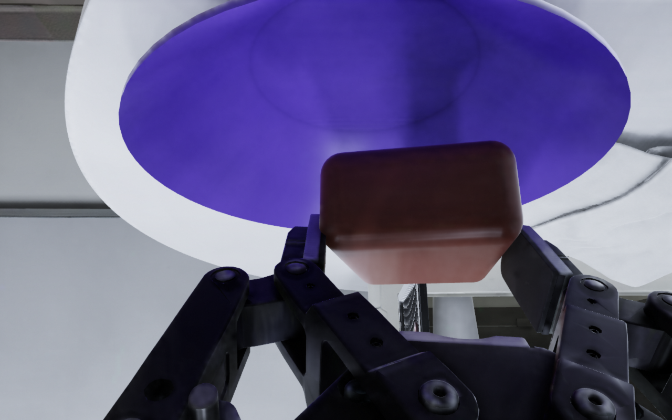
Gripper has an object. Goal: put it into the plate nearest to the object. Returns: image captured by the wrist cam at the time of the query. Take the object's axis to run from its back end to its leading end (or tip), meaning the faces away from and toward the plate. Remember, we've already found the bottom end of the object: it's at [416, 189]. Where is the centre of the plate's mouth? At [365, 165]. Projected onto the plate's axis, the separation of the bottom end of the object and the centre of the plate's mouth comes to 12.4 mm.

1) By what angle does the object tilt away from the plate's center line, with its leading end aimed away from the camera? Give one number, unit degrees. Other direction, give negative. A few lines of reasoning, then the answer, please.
Leading end at [416, 189]
30 mm back along its center line: [420, 257]
If it were straight, that would be at [420, 257]
The difference has a component of 0.7 px farther from the camera
At about 0.58 px/mm, that's 0.7 / 0.58 = 1.2 mm
Its back end leans asin(1.2 / 30) = 2° that way, so its leading end points closer to the camera
Answer: -2
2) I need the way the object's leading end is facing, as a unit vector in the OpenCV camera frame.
[0.00, -0.95, 0.30]
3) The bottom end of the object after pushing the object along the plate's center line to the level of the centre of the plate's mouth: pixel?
[414, 163]
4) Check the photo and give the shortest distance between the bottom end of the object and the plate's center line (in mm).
22.2 mm
